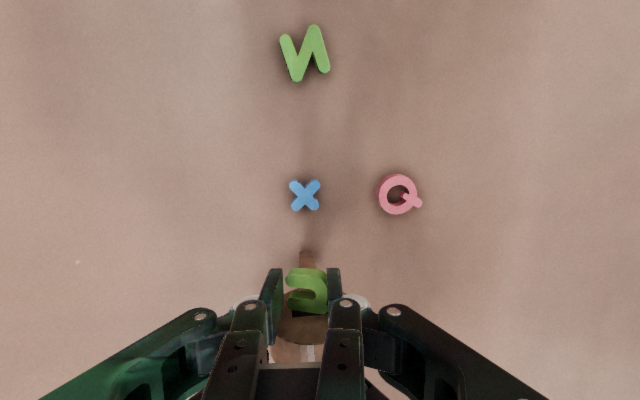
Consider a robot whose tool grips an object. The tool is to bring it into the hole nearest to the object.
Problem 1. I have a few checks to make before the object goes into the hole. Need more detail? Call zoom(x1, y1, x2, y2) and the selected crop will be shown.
zoom(270, 250, 370, 350)
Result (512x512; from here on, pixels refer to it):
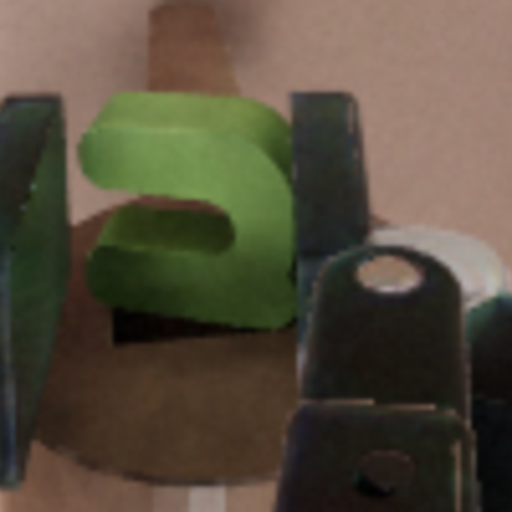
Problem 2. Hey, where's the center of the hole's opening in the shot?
(220, 309)
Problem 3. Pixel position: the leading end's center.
(206, 301)
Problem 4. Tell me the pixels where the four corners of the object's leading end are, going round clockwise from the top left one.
(127, 272), (307, 286), (292, 333), (104, 317)
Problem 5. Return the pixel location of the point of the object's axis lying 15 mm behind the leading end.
(196, 180)
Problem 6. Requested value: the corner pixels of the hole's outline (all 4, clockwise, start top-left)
(108, 295), (325, 275), (337, 324), (109, 346)
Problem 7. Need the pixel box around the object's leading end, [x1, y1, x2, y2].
[104, 272, 307, 333]
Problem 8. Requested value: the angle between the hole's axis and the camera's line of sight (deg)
54
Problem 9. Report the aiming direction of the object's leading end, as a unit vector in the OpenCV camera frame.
[0.07, 0.97, 0.23]
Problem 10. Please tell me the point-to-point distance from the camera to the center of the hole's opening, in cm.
17.8 cm
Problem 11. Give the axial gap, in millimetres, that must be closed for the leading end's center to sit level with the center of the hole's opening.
2.4 mm
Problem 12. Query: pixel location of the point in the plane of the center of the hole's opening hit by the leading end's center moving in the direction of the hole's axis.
(207, 320)
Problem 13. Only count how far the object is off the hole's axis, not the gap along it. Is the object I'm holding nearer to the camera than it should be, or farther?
It's nearer than it should be.
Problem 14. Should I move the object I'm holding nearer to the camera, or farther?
I should move it farther.
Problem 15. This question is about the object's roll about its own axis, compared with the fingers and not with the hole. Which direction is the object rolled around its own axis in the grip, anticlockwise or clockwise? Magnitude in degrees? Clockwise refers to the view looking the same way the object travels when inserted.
14° clockwise
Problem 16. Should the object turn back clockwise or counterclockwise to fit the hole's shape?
counterclockwise
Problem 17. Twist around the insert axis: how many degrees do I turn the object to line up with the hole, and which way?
19°, counterclockwise
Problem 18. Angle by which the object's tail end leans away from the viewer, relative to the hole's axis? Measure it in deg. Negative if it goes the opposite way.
1
